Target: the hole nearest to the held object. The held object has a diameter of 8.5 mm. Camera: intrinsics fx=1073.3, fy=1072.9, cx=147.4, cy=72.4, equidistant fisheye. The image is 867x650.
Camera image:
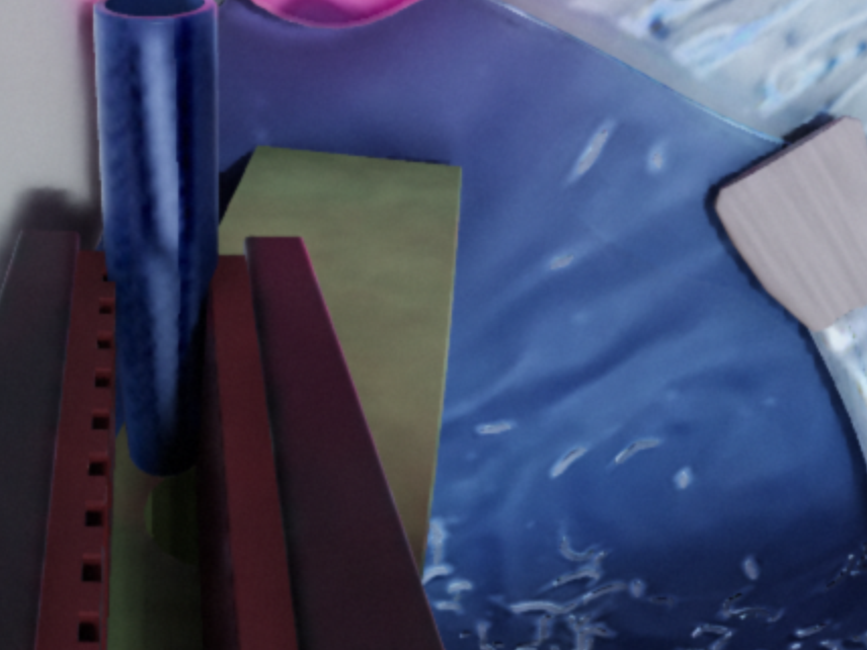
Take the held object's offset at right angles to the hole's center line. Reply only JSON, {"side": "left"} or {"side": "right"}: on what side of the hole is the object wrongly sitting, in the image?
{"side": "left"}

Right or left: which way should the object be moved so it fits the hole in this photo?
right

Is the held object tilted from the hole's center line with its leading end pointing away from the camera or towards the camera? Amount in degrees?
3° towards

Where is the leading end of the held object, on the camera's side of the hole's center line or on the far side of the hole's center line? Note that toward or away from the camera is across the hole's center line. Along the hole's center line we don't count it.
Far side

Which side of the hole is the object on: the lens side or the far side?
the far side

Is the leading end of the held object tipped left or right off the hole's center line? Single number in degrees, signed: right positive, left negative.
1

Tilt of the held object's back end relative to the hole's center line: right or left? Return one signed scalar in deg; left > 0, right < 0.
1

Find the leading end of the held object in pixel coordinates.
(166,461)

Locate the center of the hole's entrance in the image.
(220,513)

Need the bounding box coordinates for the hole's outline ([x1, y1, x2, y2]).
[144, 462, 296, 568]

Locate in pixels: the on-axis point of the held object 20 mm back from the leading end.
(161,259)

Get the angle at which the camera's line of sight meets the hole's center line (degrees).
45

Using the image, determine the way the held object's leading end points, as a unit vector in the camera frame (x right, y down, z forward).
[0.03, 0.94, 0.33]

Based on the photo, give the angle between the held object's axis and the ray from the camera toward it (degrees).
50

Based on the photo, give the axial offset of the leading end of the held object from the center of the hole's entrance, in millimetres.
4.5

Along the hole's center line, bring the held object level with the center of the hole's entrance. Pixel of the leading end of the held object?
(166,497)
